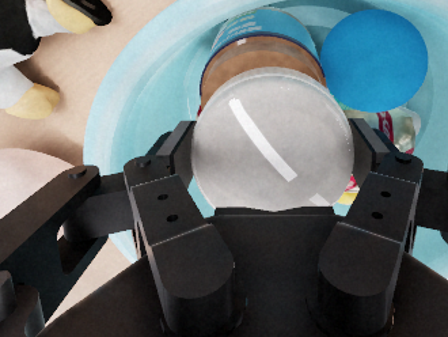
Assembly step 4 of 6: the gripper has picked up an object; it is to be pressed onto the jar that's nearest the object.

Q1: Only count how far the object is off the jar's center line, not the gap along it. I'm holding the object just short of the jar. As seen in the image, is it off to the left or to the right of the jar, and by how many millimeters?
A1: To the right, 4.0 mm

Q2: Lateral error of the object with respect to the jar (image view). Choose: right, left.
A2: Right

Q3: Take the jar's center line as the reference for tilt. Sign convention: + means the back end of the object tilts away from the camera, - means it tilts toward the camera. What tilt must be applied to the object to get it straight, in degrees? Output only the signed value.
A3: +15

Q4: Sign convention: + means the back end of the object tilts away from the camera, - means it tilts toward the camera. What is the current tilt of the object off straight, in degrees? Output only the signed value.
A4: -15

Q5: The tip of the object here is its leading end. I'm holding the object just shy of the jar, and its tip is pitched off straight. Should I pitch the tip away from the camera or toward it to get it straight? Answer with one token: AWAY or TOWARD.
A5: TOWARD

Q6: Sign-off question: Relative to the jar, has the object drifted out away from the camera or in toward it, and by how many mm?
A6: Out away from the camera, 9.1 mm
